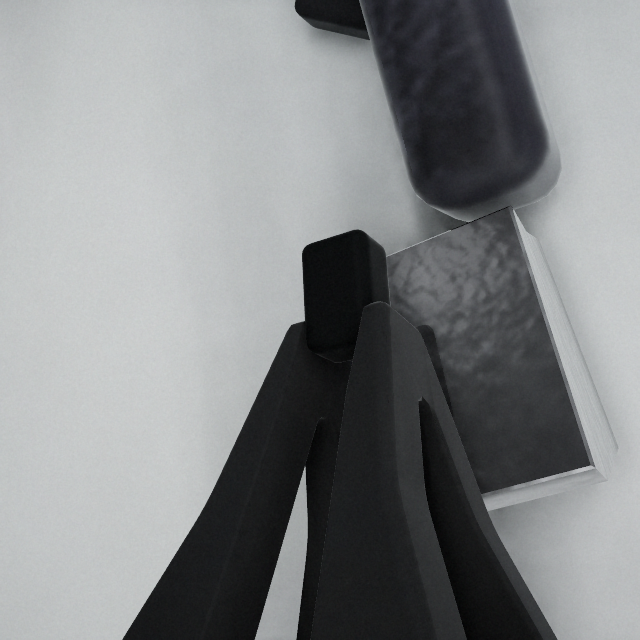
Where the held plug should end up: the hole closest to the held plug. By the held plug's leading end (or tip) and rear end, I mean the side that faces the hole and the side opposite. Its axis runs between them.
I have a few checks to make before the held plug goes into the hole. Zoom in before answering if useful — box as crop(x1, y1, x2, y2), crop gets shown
crop(230, 200, 530, 500)
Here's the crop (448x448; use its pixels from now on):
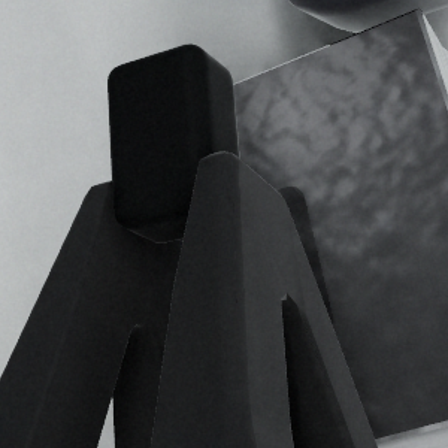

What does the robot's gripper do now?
Swing the held plug's rear end 4.3 deg toward the top of the picture, pivoting on its leading end. Turn it 8.2 deg anticlockwise, as seen from its rear end. Shift the held plug 4.0 mm to the left and 3.7 mm toward the bottom of the picture. Then slide it straight in.

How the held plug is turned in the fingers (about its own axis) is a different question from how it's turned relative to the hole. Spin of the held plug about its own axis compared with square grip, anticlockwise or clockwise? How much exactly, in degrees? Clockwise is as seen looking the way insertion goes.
0.0 deg
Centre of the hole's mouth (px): (266, 271)
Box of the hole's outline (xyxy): [203, 181, 336, 364]
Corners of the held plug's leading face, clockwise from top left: (146, 95), (237, 68), (251, 228), (155, 249)
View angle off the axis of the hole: 28.3 deg
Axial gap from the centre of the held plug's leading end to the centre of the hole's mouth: 29.7 mm
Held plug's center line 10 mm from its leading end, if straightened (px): (154, 123)
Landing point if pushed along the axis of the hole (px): (293, 240)
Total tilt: 4.7 deg
